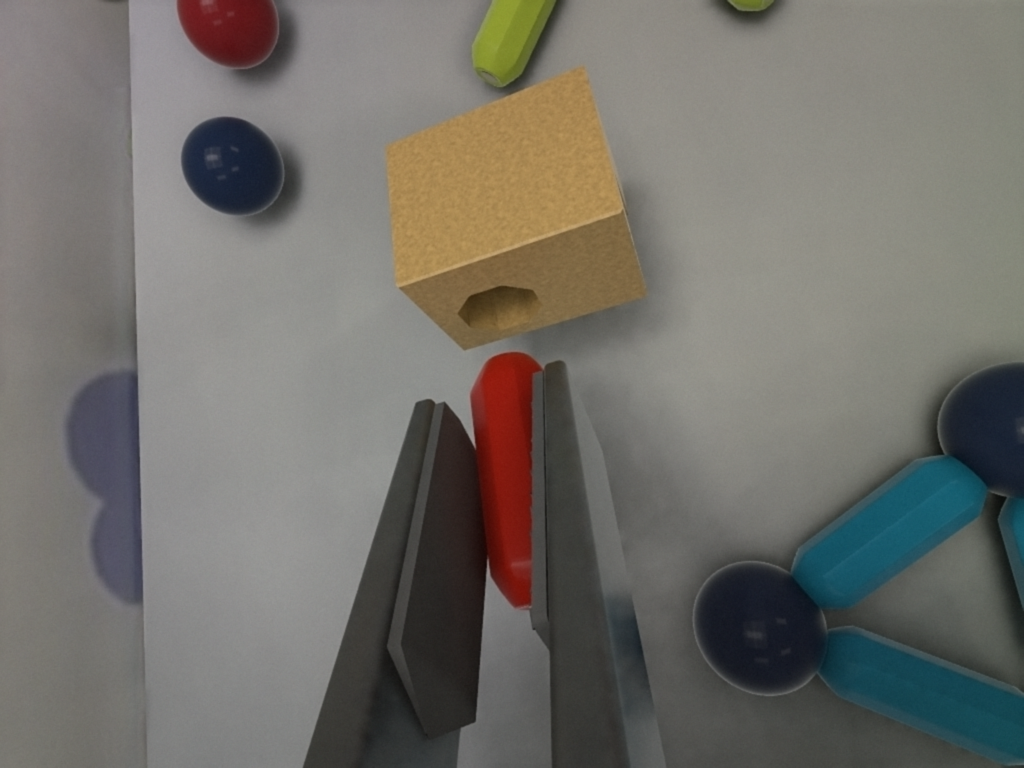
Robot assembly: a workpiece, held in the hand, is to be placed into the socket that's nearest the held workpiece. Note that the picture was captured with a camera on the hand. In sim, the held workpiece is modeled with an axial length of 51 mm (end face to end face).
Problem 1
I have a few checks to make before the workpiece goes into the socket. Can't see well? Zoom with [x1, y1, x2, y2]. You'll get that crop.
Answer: [240, 230, 640, 630]
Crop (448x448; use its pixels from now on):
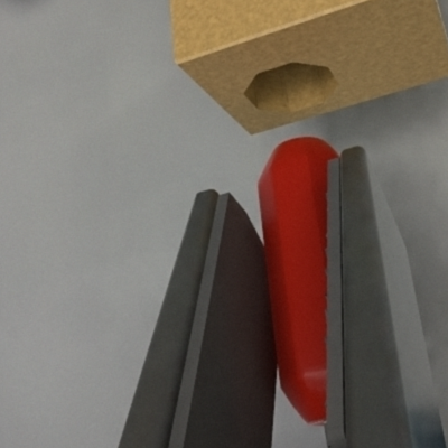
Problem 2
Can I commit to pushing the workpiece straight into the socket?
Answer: Not yet. Swing the workpiece's rear end 3 degrees further from the camera, pivoting on its leading end. Then slide it straight in.
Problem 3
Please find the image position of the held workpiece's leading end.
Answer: [300, 150]
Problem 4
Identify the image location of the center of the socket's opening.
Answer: [291, 89]
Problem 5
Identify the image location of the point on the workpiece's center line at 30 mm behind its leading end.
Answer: [323, 298]
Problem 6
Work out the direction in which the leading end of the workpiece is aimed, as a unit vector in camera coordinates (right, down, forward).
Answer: [-0.13, -0.88, 0.45]
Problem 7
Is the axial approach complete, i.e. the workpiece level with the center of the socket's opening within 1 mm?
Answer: No
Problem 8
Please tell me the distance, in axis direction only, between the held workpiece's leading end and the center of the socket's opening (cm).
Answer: 1.4 cm
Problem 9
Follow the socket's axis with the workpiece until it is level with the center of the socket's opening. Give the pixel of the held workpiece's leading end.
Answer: [291, 88]
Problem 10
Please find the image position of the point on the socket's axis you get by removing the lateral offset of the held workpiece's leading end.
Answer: [301, 150]
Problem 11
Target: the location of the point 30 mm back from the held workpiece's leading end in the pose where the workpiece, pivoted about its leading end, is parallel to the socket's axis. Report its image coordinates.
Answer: [324, 300]
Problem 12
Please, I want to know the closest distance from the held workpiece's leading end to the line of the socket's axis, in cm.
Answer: 0.0 cm
